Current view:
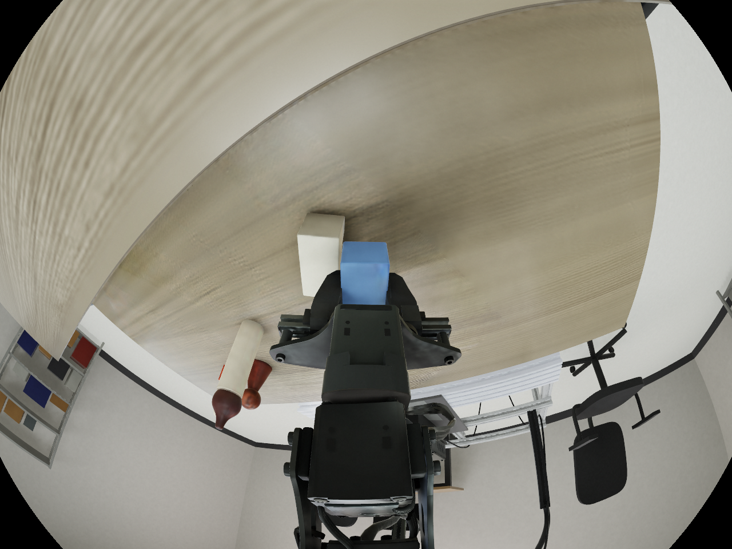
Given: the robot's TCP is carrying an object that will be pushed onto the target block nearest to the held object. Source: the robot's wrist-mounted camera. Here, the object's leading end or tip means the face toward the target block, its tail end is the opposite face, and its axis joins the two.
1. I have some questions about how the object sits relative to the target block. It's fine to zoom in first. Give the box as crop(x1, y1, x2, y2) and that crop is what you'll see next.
crop(240, 110, 500, 370)
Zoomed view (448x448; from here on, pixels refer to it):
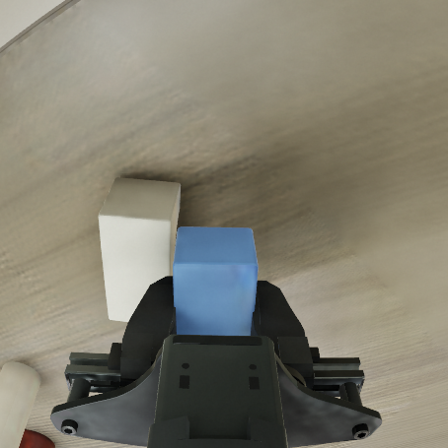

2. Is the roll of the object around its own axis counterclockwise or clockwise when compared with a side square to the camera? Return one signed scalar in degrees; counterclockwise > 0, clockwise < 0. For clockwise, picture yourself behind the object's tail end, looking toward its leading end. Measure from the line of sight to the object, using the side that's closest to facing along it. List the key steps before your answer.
Across its leading end, its midline runs from [178, 291] to [248, 292]
Square to the camera, that would run from [178, 292] to [248, 291]
So it's rolled about 1° clockwise
=> -1

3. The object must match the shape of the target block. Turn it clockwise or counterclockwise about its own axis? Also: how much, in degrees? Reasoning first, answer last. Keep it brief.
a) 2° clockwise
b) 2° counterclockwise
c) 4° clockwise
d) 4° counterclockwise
Across its leading end, its midline runs from [178, 291] to [248, 292]
Matched to the target block, that would run from [178, 289] to [248, 294]
So it's rolled about 4° counterclockwise
=> c

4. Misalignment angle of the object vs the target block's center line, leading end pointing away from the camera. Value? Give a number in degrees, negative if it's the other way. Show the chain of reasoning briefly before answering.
Leading end at [213, 291]
20 mm back along its center line: [213, 321]
If it were straight, that would be at [209, 328]
The difference has a component of 6.3 px closer to the camera
At about 1.77 px/mm, that's 6.3 / 1.77 = 3.6 mm
Its tail end leans asin(3.6 / 20) = 10° that way, so its leading end points farther from the camera
=> 10

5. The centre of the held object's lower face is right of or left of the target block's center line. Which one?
right

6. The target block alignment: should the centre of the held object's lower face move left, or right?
left
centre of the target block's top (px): [135, 276]
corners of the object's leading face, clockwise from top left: [177, 225], [252, 226], [244, 347], [180, 346]
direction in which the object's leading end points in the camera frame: [-0.01, -0.55, 0.83]
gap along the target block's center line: 6.6 mm
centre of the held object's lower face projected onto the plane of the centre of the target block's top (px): [214, 280]
